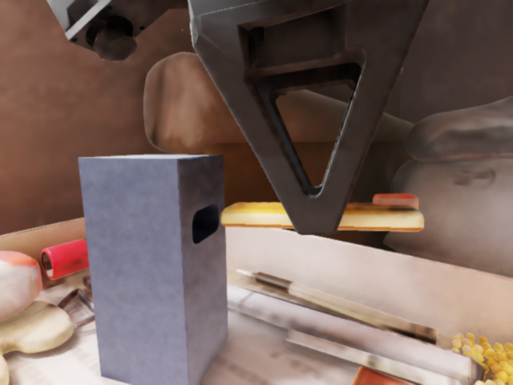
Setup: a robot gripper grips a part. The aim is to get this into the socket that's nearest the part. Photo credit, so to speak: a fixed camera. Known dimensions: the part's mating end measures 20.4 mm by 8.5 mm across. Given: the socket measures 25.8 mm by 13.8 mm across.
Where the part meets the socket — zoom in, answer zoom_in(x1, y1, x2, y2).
zoom_in(80, 60, 370, 350)
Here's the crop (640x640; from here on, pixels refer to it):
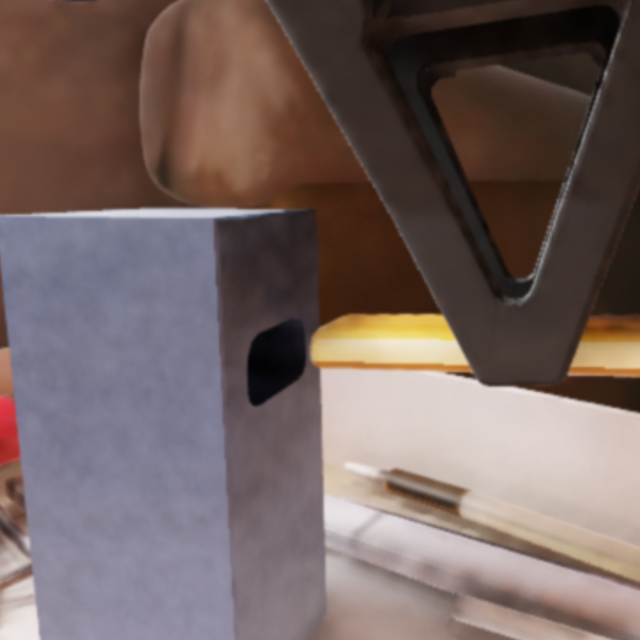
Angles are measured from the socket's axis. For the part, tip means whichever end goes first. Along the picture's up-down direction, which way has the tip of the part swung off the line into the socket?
Downward
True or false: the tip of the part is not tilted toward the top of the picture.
True
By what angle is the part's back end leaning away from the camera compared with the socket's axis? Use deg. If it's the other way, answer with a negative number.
3
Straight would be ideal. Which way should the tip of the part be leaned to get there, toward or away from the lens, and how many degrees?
Away from the lens, 3°
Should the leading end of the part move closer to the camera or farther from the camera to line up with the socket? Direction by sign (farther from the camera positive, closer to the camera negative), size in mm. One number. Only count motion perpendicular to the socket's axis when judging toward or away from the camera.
-2.4
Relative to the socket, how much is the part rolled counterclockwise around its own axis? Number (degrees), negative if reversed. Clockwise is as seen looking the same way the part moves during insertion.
-2
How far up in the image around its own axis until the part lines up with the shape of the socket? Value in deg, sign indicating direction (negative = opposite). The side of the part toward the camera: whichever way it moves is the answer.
-2
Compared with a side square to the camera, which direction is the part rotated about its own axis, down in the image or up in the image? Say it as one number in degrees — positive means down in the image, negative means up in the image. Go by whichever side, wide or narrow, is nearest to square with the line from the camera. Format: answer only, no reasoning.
11
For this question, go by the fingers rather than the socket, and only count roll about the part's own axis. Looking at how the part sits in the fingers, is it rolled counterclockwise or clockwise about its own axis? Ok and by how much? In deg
2° clockwise
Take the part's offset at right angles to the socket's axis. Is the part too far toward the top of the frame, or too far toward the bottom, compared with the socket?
Too far toward the top
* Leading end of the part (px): (323, 340)
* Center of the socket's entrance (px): (279, 358)
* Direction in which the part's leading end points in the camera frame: [-0.97, 0.01, 0.22]
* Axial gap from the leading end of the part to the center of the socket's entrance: 8.2 mm
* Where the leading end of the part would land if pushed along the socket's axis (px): (286, 338)
